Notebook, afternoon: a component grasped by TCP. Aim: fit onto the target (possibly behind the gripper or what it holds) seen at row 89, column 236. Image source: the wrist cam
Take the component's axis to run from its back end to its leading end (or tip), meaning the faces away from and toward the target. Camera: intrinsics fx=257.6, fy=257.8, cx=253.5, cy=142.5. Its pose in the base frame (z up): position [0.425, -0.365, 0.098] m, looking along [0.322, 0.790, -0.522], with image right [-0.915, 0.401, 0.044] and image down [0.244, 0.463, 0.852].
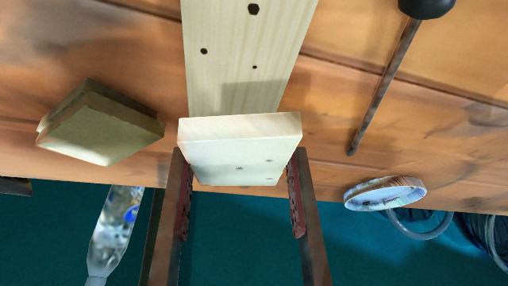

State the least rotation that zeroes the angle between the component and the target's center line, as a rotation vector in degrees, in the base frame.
[7, -4, 0]
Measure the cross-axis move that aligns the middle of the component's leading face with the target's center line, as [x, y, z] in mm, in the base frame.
[-1.0, -3.1, 0.0]
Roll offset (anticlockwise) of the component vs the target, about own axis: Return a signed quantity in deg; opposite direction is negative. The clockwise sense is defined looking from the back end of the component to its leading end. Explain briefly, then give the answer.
Across its leading end, its midline runs from [191, 148] to [284, 147]
Matched to the target, that would run from [190, 146] to [283, 149]
So it's rolled about 6° anticlockwise
=> 6
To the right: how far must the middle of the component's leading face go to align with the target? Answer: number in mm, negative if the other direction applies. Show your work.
Leading end at [238, 148], target at [236, 89]
Gap along the axis ≈ 38.6 mm
Pushed straight on, it lands at [237, 93]
Its miss has a component of 0.8 px to the right
Scale that way ≈ 1.67 px/mm
Offset = 0.8 / 1.67 = 0.5 mm
=> -0.5
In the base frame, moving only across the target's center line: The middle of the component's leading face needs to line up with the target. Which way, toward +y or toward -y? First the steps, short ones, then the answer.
Move to the right ≈ -0.5 mm, along [-0.90, 0.44, 0.00]
Move further from the camera ≈ -3.2 mm, along [0.44, 0.90, 0.00]
y: -0.5 × 0.44 + -3.2 × 0.9 = -3.1 mm
=> -y
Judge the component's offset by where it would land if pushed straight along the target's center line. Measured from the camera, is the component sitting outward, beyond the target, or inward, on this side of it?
Outward
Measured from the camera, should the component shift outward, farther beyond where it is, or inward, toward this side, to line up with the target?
Inward
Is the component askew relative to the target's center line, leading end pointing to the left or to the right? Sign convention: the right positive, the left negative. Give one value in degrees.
1
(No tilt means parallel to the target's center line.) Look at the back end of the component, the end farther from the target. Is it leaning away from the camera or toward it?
Away
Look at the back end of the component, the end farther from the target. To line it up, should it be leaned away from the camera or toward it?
Toward it
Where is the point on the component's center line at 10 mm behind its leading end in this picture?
[238, 166]
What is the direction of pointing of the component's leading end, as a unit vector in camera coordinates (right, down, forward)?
[-0.03, -0.92, 0.39]
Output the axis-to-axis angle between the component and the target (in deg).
8
